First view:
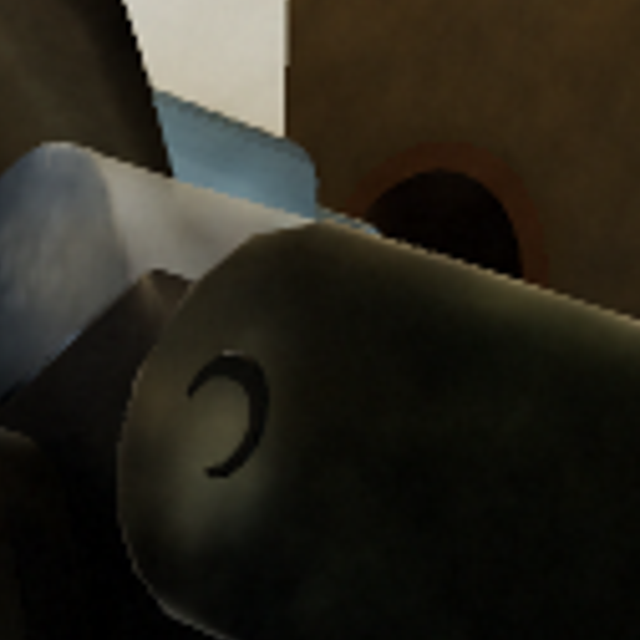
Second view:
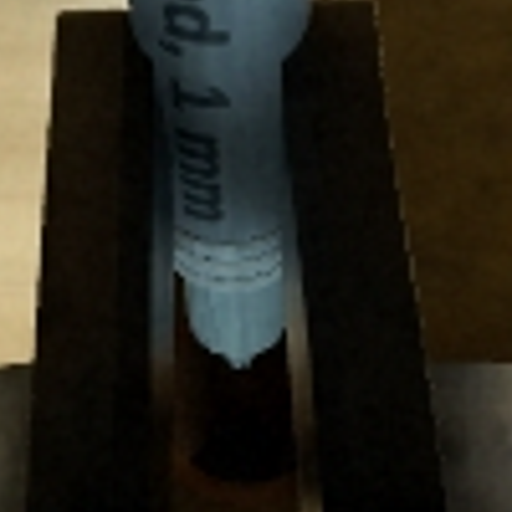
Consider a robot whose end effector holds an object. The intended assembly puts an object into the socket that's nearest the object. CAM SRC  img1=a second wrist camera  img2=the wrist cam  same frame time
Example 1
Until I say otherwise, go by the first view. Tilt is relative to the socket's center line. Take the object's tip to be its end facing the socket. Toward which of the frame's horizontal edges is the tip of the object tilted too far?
Toward the bottom edge
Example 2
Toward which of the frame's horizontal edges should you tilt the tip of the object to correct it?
Toward the top edge
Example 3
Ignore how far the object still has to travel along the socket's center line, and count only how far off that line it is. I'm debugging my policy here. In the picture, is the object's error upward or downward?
Upward
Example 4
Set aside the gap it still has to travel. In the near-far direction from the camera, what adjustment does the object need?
Move it nearer the camera.
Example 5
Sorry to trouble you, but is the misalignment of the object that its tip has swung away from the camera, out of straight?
No
